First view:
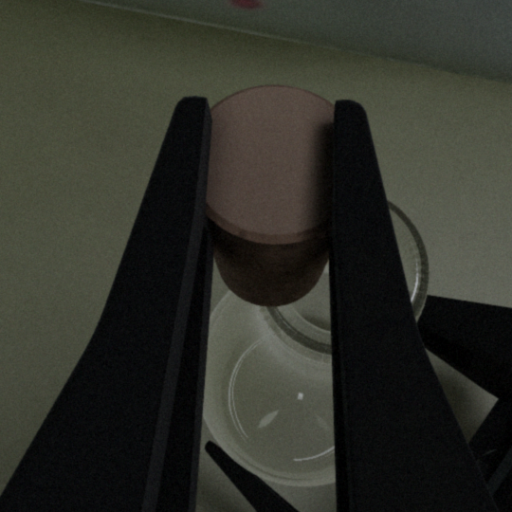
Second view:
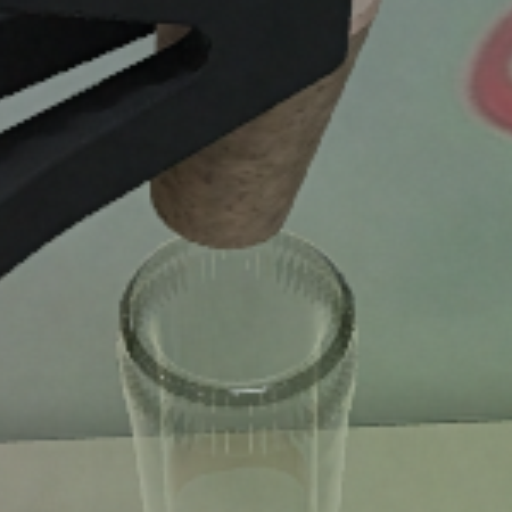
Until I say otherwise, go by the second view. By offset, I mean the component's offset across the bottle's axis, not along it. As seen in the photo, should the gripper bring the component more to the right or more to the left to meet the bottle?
It should bring it more to the right.
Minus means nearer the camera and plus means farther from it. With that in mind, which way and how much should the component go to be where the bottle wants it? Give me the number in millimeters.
-11.6 mm
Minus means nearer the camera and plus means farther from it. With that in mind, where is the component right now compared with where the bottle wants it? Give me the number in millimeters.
+11.6 mm
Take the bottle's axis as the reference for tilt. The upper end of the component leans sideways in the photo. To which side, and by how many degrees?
Right, 11°
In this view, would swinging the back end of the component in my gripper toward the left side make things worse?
No
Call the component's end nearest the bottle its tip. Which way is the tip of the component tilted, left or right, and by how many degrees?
Left, 11 degrees
